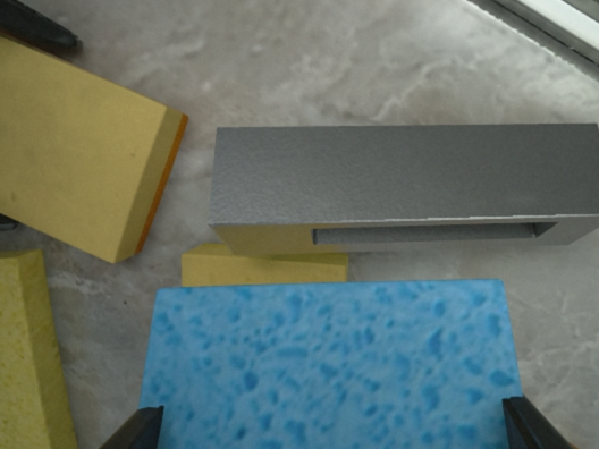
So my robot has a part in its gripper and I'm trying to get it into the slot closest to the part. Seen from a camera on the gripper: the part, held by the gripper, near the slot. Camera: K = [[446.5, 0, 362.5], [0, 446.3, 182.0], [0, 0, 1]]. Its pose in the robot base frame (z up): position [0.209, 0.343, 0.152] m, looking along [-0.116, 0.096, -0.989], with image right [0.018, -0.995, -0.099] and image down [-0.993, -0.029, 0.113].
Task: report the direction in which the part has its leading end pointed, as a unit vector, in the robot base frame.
[0.86, 0.10, -0.50]
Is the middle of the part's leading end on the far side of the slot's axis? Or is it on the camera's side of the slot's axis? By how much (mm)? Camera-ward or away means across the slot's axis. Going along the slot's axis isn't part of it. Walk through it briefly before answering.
Leading end at (333, 284), slot at (431, 233)
Gap along the axis ≈ 21.4 mm
Pushed straight in, it lands at (332, 199)
Its miss has a component of 40.4 px towards the camera
Scale that way ≈ 1.11 px/mm
Offset = 40.4 / 1.11 = 36.4 mm
Answer: Camera's side, 36.4 mm
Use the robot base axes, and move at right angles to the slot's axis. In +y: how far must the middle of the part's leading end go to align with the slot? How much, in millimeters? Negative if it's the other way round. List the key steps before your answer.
Move right ≈ 27.6 mm, along [0.10, -0.99, -0.06]
Move away from the camera ≈ 36.3 mm, along [-0.50, 0.00, -0.87]
y: 27.6 × -0.99 + 36.3 × 0.0 = -27.3 mm
Answer: -27.3
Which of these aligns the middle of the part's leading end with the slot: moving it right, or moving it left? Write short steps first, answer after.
Leading end at (333, 284), slot at (431, 233)
Gap along the axis ≈ 21.4 mm
Pushed straight in, it lands at (332, 199)
Its miss has a component of 95.6 px left
Scale that way ≈ 3.46 px/mm
Offset = 95.6 / 3.46 = 27.6 mm
Answer: Right
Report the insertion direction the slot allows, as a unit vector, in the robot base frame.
[0.86, 0.11, -0.49]
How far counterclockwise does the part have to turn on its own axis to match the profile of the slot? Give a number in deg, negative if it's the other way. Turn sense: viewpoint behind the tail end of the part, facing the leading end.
0
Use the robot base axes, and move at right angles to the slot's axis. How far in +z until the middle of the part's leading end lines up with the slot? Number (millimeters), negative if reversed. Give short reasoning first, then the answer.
Move right ≈ 27.6 mm, along [0.10, -0.99, -0.06]
Move away from the camera ≈ 36.3 mm, along [-0.50, 0.00, -0.87]
z: 27.6 × -0.06 + 36.3 × -0.87 = -33.2 mm
Answer: -33.2
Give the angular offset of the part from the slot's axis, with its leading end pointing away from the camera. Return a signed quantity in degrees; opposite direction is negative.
0
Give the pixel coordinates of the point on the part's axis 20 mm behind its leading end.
(335, 377)
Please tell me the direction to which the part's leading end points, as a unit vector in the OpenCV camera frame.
[-0.04, -0.91, 0.40]
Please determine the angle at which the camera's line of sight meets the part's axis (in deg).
79 deg
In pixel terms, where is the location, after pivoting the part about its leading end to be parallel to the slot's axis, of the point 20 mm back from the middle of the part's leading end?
(335, 377)
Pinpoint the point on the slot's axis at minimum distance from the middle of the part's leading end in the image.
(439, 300)
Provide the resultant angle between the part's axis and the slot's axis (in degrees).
0 deg
